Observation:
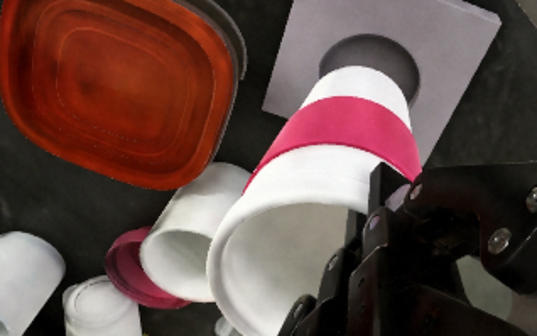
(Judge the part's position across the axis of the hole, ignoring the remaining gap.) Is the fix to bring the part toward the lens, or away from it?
Toward the lens, 7.7 mm.
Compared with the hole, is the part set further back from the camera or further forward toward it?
Further back
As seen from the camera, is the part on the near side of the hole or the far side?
far
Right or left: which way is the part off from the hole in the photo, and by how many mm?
Left, 4.3 mm
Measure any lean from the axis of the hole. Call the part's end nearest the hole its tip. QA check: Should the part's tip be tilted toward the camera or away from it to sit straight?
The tip should be tilted 4° toward the camera.
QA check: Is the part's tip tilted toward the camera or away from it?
The tip is tilted 4° away from the camera.
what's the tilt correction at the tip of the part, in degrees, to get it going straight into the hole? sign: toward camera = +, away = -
+4°
